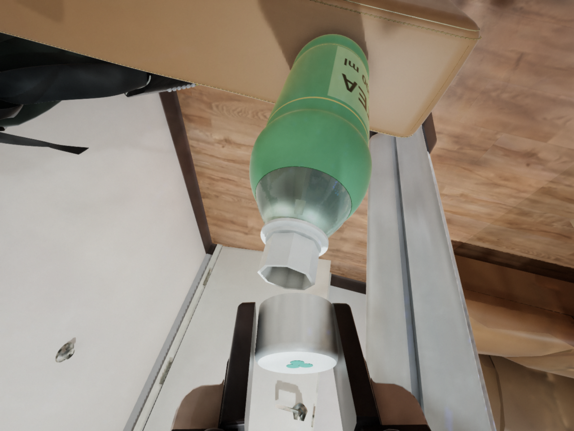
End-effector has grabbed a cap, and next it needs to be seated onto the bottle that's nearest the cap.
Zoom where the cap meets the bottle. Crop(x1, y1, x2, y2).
crop(230, 240, 380, 390)
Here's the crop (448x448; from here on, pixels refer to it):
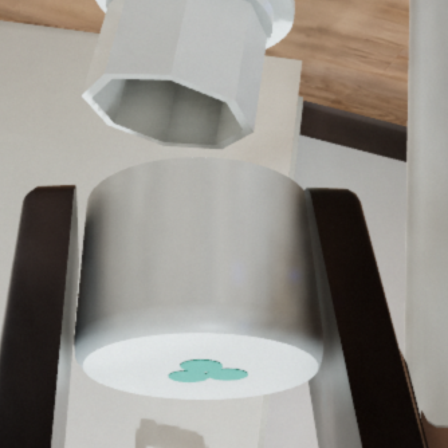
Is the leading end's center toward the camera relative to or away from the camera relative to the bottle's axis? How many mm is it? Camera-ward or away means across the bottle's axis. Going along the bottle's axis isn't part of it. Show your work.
Leading end at [197, 210], bottle at [167, 114]
Gap along the axis ≈ 10.8 mm
Pushed straight on, it lands at [211, 135]
Its miss has a component of 10.3 px away from the camera
Scale that way ≈ 2.77 px/mm
Offset = 10.3 / 2.77 = 3.7 mm
Answer: Away, 3.7 mm
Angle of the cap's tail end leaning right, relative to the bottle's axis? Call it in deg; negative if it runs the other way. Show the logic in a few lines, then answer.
Leading end at [197, 210]
10 mm back along its center line: [198, 288]
If it were straight, that would be at [182, 289]
The difference has a component of 15.1 px right
At about 7.97 px/mm, that's 15.1 / 7.97 = 1.9 mm
Its tail end leans asin(1.9 / 10) = 11° that way, so its leading end points left
Answer: 11
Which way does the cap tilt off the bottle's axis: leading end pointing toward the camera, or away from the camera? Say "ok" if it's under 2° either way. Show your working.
If it were straight, the cap would be seen about 73° from end-on
It's seen about 66° from end-on
Its tail end leans 73 - 66 = 7° toward the camera, so its leading end points away from the camera
Answer: Away
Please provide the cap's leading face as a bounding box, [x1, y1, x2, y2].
[87, 157, 309, 254]
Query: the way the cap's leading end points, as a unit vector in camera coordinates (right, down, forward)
[0.01, -0.71, 0.71]
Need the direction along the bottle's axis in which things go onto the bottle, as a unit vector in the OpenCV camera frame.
[0.21, -0.77, 0.60]
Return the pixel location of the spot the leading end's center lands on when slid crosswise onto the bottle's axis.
[149, 190]
